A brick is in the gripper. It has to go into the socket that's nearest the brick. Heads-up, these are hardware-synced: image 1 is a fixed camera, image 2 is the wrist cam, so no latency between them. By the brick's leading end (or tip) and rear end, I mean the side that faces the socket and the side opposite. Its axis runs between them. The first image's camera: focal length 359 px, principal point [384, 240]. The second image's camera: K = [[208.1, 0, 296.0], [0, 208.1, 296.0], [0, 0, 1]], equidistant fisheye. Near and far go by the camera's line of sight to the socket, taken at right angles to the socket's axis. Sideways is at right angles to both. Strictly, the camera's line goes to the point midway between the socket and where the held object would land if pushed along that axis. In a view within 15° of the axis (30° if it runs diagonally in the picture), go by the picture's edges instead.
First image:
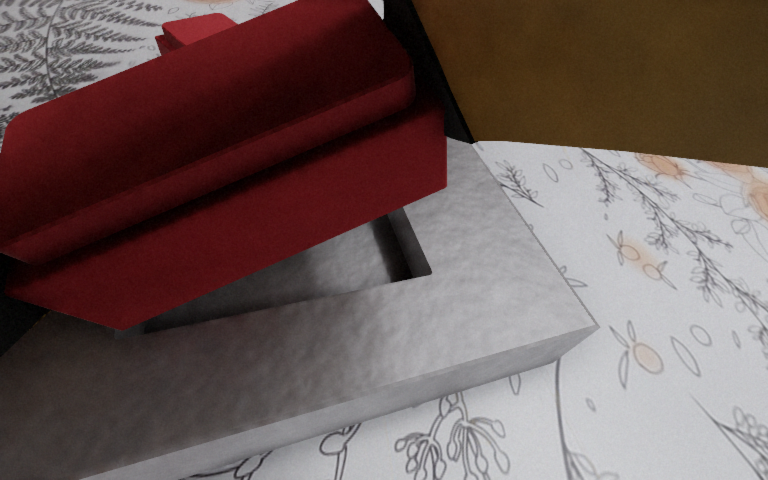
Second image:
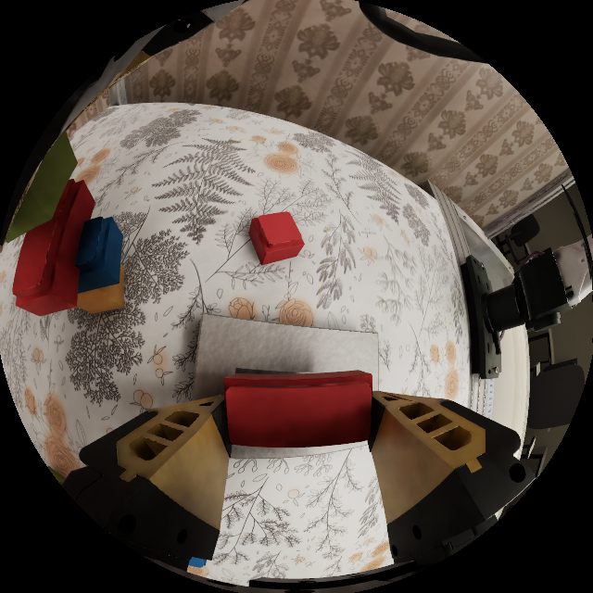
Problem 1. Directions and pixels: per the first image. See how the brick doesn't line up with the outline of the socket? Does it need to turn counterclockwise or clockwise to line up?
clockwise
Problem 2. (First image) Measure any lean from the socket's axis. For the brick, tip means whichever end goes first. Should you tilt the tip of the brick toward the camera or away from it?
toward
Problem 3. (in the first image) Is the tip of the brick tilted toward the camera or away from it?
away
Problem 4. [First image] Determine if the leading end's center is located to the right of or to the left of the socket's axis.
left
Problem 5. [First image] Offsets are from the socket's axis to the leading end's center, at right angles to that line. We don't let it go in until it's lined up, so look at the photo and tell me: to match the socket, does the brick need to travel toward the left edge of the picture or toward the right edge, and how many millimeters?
Toward the right edge, 0.9 mm
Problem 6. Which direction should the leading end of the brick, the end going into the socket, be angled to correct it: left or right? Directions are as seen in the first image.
left
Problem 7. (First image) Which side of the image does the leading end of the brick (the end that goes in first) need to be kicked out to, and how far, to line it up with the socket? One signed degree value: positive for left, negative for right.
18.3°
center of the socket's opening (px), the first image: [281, 242]
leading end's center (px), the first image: [268, 193]
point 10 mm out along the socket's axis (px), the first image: [276, 214]
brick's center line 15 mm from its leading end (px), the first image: [228, 141]
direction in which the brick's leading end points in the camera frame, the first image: [0.16, 0.46, 0.87]
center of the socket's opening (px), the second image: [291, 399]
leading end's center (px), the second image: [298, 403]
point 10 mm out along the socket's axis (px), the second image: [296, 402]
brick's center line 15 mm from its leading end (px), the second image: [298, 412]
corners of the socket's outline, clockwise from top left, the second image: [235, 367], [341, 372], [339, 422], [232, 424]
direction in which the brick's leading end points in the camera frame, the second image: [0.00, 0.25, 0.97]
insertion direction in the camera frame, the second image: [-0.32, 0.31, 0.90]
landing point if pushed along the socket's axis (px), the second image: [289, 399]
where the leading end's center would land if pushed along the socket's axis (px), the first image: [277, 243]
